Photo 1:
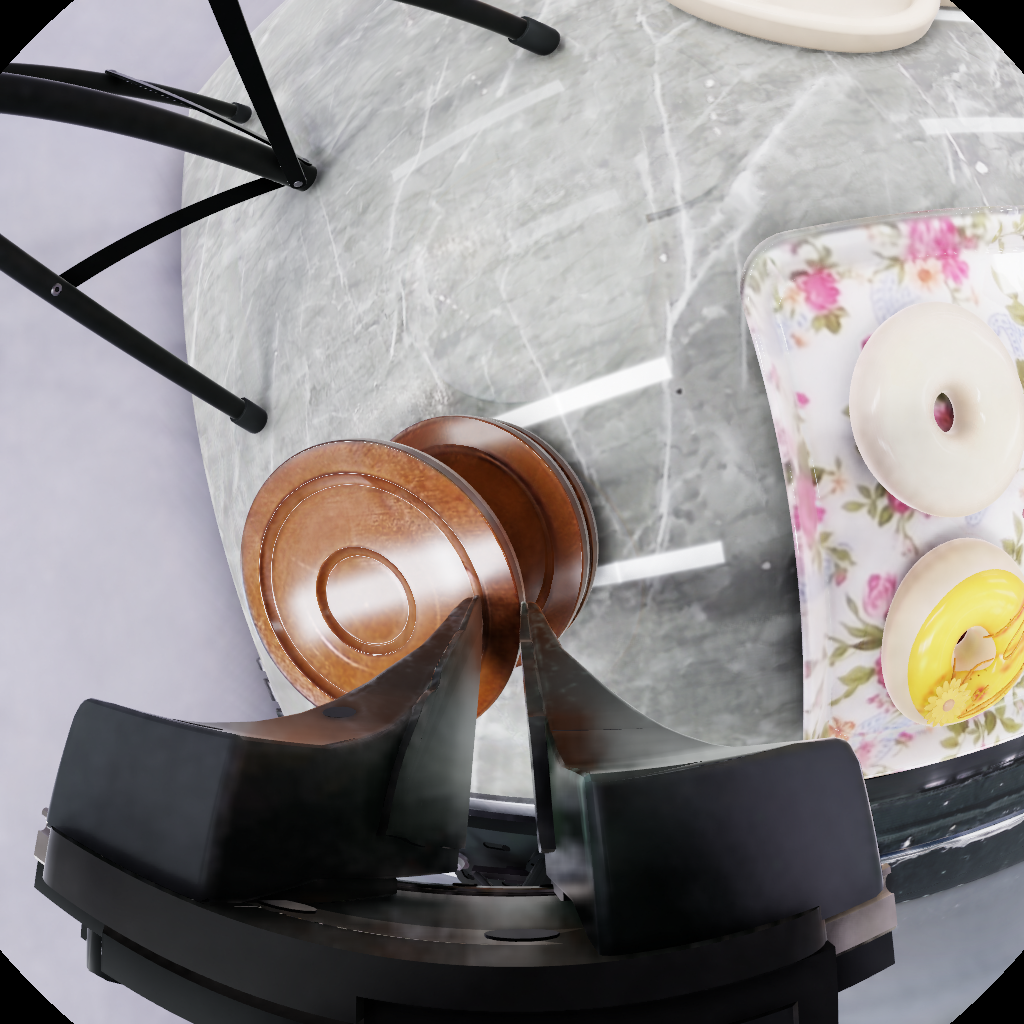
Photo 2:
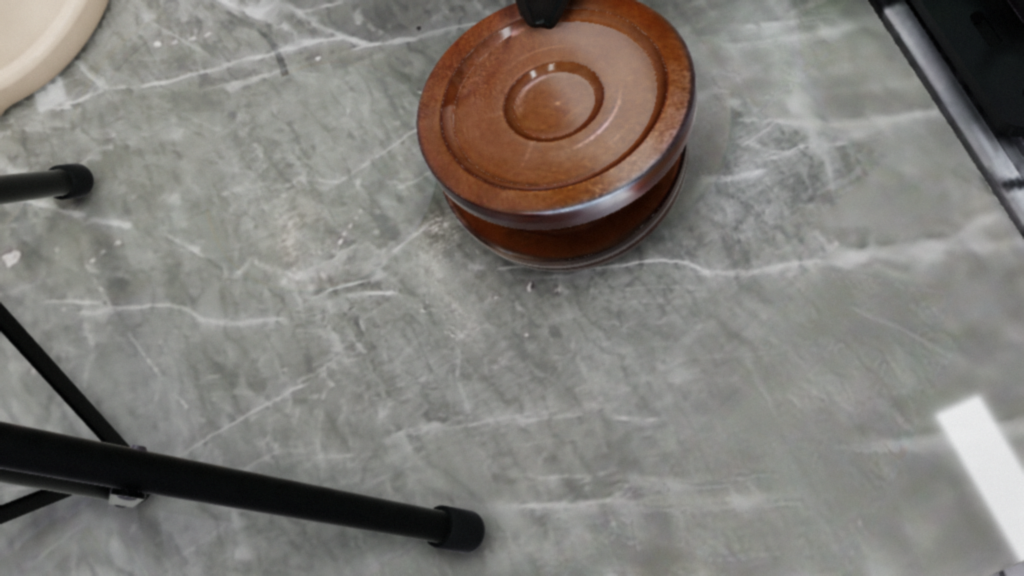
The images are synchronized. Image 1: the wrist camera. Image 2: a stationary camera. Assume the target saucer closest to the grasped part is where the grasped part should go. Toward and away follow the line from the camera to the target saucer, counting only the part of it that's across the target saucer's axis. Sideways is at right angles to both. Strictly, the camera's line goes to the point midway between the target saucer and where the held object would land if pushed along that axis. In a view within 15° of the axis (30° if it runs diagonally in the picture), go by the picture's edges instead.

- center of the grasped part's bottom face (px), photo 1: (374,595)
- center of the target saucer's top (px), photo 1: (452,551)
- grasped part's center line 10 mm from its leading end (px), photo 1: (360,605)
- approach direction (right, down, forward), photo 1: [0.42, -0.17, 0.89]
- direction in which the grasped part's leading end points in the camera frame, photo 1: [0.21, -0.19, 0.96]
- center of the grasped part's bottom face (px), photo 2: (557,114)
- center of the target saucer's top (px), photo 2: (558,140)
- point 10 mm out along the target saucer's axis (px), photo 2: (553,131)
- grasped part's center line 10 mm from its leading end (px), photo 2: (552,98)
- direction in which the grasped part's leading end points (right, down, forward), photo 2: [0.25, 0.49, 0.84]
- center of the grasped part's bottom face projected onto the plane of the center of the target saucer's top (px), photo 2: (575,155)
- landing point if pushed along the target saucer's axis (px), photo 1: (436,565)

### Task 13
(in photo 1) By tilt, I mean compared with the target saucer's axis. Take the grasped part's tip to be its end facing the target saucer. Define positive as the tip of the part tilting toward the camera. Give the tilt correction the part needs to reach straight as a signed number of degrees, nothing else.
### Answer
11

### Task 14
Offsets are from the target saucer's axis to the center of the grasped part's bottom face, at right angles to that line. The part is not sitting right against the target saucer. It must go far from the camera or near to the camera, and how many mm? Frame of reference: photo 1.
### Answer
Near to the camera, by 10.7 mm.

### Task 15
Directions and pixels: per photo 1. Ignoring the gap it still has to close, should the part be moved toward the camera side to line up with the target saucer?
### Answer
Yes

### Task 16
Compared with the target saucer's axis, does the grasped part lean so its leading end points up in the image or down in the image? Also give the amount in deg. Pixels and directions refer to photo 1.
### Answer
up, 6 degrees

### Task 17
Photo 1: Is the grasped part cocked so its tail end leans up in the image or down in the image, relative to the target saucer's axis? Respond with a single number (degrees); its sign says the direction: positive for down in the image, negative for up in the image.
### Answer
6

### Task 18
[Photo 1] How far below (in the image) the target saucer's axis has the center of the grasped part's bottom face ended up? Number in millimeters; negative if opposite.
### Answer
2.2

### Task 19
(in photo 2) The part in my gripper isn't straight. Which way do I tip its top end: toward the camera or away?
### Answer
Toward the camera.

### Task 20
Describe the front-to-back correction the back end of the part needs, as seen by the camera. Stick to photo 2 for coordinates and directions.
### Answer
Leaning toward the camera
